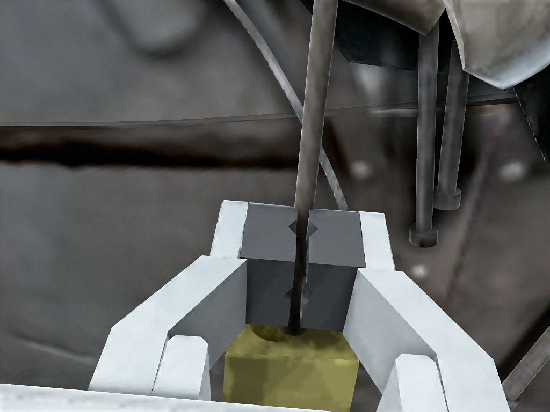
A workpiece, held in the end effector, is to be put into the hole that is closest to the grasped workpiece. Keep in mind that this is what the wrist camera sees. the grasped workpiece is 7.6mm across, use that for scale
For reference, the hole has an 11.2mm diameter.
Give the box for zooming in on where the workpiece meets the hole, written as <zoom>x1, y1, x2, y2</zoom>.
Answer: <zoom>190, 220, 370, 400</zoom>
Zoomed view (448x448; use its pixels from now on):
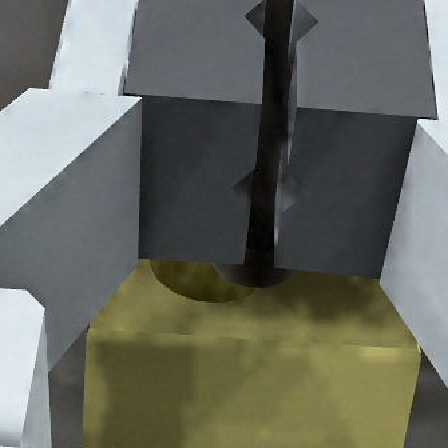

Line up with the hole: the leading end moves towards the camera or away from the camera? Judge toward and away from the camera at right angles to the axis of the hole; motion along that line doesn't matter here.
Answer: Away

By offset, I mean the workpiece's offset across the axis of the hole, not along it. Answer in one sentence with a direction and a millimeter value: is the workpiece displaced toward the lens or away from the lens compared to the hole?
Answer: It is displaced 3.2 mm toward the lens.

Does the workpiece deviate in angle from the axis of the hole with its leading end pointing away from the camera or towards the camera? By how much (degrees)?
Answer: 1.3° away

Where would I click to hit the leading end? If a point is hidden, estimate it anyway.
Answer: [253, 257]

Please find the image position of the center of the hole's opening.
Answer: [210, 260]

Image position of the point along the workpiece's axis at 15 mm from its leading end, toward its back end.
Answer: [268, 118]

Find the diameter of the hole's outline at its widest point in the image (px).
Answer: 123

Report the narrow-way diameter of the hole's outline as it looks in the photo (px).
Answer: 80

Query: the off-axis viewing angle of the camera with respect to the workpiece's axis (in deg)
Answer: 48.9

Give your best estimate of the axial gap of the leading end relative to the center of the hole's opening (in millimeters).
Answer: 3.6

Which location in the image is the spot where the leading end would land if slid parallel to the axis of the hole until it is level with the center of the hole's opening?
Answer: [249, 288]

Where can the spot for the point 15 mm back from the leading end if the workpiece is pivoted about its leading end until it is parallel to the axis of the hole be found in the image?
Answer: [269, 116]

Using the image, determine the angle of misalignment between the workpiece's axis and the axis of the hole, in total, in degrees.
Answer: 1.4
